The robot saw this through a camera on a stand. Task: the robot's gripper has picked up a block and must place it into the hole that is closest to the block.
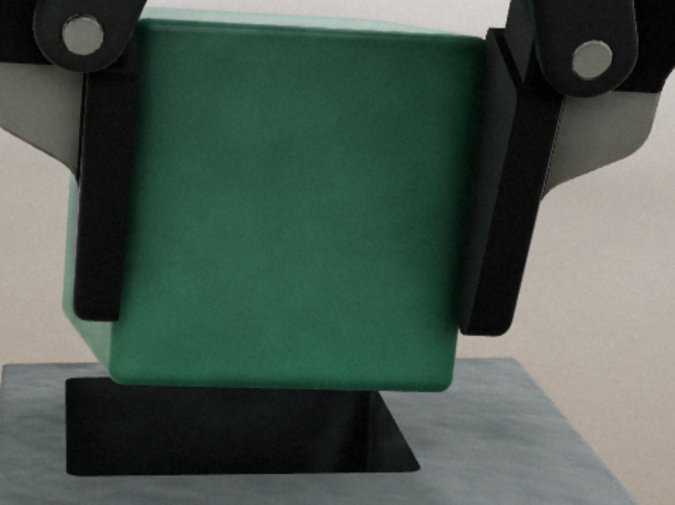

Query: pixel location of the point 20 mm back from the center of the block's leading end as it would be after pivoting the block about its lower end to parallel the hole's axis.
[246, 224]
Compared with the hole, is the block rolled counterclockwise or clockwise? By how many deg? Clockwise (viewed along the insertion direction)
8° counterclockwise
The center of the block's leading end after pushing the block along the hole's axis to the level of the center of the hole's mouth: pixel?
[242, 419]
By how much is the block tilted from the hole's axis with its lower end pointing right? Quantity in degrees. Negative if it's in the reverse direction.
-4
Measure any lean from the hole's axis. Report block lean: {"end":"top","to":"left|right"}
{"end":"top","to":"right"}
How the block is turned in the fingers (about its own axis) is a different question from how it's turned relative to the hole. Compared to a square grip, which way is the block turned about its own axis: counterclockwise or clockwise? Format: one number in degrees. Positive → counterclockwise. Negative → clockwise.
7
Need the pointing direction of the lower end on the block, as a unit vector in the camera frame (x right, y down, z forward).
[-0.06, 0.96, 0.26]
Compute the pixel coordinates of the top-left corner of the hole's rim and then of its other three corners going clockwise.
[65, 377], [368, 373], [423, 472], [66, 476]
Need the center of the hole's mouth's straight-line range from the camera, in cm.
29.6 cm
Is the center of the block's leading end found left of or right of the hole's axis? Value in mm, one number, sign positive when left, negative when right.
-2.0
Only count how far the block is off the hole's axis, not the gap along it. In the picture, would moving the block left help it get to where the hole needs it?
Yes
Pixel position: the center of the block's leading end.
[244, 353]
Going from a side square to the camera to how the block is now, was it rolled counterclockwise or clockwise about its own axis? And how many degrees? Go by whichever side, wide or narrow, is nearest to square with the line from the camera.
14° counterclockwise
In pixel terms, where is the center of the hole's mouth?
[229, 421]
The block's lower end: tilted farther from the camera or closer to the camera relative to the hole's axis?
Closer
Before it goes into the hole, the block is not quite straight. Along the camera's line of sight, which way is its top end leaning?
Away from the camera
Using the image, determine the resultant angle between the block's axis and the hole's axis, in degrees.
5
